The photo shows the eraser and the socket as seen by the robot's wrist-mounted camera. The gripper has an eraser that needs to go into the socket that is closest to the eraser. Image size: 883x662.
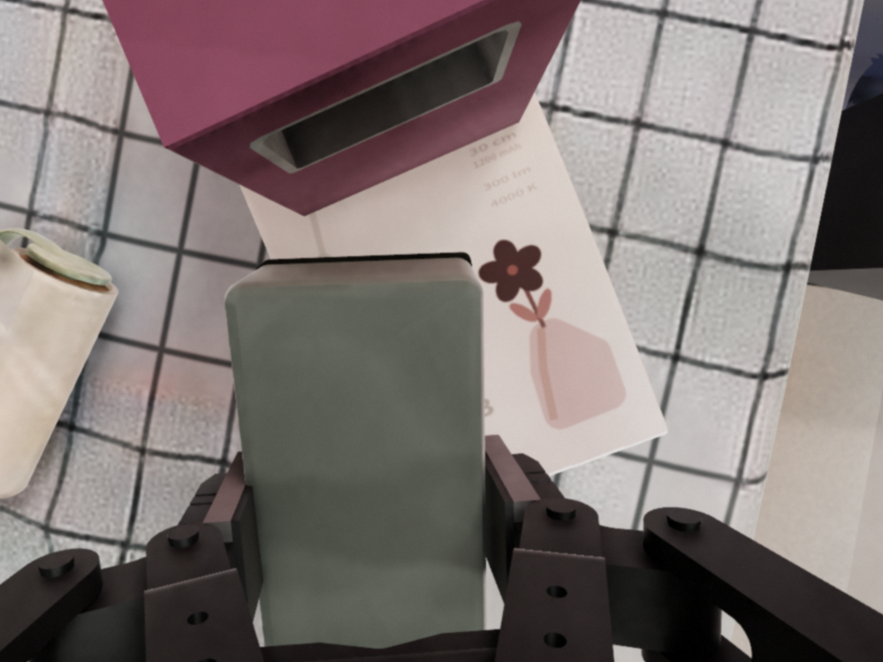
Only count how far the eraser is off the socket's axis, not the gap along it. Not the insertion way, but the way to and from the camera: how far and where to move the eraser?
3 mm farther from the camera

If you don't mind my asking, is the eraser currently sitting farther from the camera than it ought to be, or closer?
closer

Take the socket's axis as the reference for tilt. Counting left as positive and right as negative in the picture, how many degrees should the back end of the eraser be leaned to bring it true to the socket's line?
-20°

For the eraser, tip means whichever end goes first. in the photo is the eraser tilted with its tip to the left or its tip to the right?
right

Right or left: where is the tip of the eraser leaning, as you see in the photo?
right

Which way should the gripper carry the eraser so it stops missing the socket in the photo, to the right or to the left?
It should carry it to the right.

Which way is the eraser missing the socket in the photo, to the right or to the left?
It's missing it to the left.

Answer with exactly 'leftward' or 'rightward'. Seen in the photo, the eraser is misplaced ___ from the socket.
leftward

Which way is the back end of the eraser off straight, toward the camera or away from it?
Away from the camera, by 14°.
